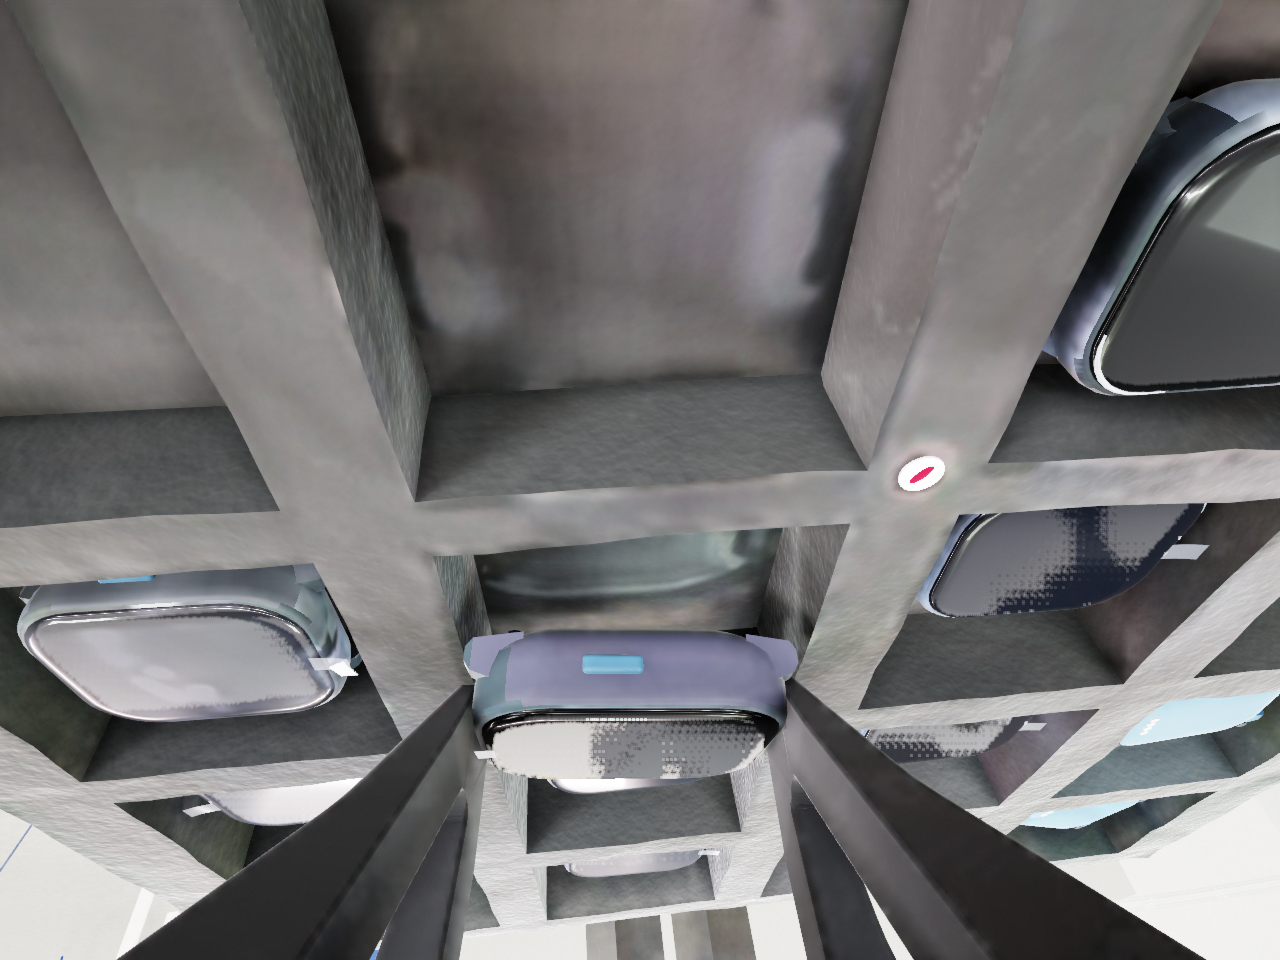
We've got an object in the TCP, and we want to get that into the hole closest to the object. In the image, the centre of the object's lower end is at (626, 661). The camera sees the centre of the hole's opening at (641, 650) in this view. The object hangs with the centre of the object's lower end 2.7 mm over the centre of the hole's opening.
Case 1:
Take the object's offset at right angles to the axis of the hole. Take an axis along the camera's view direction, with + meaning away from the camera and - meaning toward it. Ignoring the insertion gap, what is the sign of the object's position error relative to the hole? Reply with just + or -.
-
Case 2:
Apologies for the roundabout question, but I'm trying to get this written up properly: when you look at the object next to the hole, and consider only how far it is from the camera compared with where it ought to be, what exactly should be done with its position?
Move it farther from the camera
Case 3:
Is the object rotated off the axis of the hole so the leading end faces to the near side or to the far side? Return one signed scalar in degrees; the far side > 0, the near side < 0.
-8.4
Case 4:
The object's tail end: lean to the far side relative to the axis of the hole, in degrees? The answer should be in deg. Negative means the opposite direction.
8.4
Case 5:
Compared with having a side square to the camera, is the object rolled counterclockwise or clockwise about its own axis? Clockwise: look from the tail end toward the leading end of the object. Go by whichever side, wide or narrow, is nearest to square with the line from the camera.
Clockwise
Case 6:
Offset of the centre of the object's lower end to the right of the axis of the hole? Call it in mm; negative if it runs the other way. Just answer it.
-3
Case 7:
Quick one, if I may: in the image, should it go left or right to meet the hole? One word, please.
right
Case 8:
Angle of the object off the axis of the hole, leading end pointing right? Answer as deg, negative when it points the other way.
4.8
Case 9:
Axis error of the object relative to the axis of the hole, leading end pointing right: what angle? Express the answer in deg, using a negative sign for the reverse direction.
4.8
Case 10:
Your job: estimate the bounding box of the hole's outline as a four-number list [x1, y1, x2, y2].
[429, 521, 853, 743]
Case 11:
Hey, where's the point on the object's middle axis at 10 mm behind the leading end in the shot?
(628, 724)
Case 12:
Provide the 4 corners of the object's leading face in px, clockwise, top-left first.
(499, 618), (766, 622), (725, 695), (512, 694)
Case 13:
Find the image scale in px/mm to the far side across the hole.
3.1
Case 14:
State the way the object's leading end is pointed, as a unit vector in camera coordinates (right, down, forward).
[-0.03, -0.81, 0.59]
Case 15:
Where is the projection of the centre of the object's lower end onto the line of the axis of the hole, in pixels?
(643, 664)
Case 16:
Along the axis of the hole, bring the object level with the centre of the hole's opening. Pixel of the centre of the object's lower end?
(625, 647)
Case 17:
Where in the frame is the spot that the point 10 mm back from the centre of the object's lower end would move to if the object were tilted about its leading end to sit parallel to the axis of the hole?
(632, 720)
